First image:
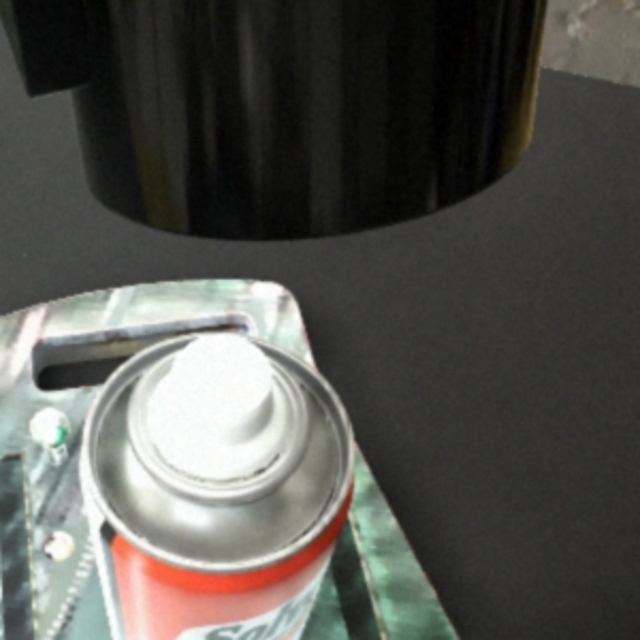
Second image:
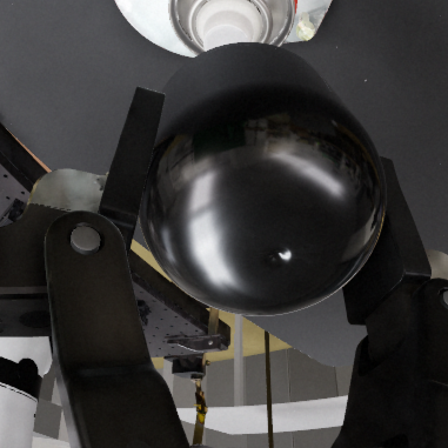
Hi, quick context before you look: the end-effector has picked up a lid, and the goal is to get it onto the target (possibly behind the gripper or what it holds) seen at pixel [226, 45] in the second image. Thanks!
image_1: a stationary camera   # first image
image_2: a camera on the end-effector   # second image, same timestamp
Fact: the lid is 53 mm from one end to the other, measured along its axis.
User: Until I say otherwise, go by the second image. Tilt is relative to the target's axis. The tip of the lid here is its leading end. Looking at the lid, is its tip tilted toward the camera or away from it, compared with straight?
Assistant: away

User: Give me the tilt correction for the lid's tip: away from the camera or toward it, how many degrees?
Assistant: Toward the camera, 21°

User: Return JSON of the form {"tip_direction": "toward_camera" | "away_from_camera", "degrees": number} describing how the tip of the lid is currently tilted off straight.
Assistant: {"tip_direction": "away_from_camera", "degrees": 21}

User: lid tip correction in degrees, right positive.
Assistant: 6

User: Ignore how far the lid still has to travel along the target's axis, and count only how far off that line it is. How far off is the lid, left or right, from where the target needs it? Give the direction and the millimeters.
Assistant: 8.6 mm right
